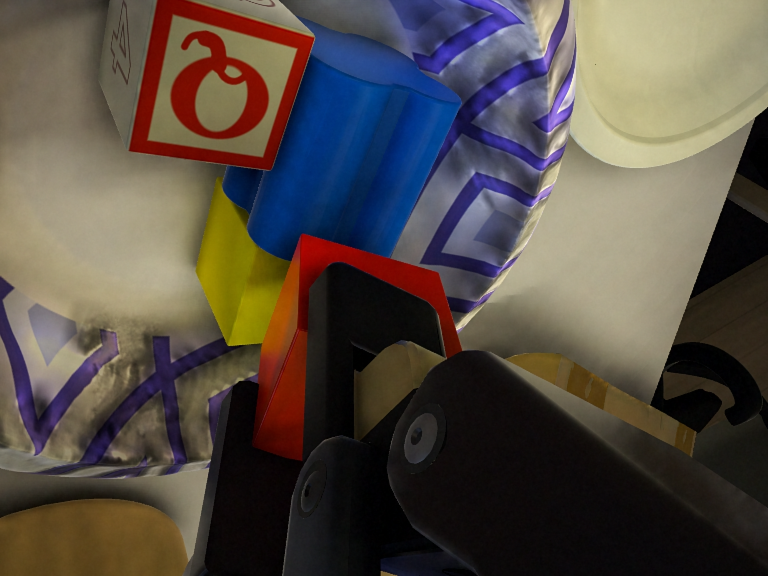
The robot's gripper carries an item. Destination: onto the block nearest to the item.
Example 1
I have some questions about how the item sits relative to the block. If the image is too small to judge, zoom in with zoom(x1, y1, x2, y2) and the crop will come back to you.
zoom(150, 50, 580, 480)
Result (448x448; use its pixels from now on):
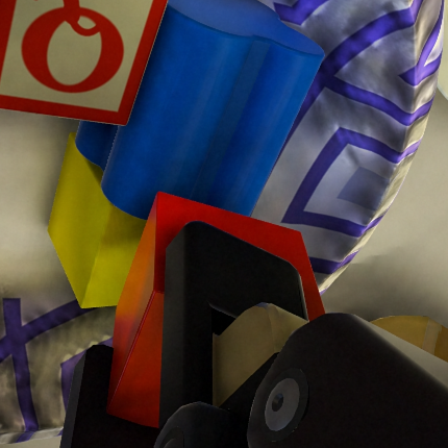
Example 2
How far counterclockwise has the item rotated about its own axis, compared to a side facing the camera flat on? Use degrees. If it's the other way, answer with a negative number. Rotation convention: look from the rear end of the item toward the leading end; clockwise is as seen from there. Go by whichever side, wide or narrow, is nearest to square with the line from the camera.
-23
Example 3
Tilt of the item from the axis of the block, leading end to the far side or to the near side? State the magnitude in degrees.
17° to the far side
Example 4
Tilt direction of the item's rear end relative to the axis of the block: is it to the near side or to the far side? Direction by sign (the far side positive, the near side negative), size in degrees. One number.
-17
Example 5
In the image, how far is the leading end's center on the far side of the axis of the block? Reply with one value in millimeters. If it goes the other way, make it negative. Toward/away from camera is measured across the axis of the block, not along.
-8.1
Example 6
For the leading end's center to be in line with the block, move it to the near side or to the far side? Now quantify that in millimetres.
8.1 mm to the far side
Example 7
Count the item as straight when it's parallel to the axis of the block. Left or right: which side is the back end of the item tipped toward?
Left
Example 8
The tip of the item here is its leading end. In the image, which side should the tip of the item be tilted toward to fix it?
Left
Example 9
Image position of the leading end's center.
[206, 270]
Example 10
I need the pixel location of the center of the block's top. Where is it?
[156, 257]
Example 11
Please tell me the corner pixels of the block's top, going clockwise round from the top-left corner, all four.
[110, 203], [231, 205], [192, 300], [80, 310]
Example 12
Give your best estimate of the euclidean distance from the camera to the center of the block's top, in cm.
14.2 cm
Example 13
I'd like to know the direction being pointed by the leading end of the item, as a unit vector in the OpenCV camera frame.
[-0.09, -0.57, 0.82]
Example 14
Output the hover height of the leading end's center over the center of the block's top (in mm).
17.4
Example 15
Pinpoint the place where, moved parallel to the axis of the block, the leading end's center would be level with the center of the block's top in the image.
[171, 218]
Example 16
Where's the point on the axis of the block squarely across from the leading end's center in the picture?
[188, 311]
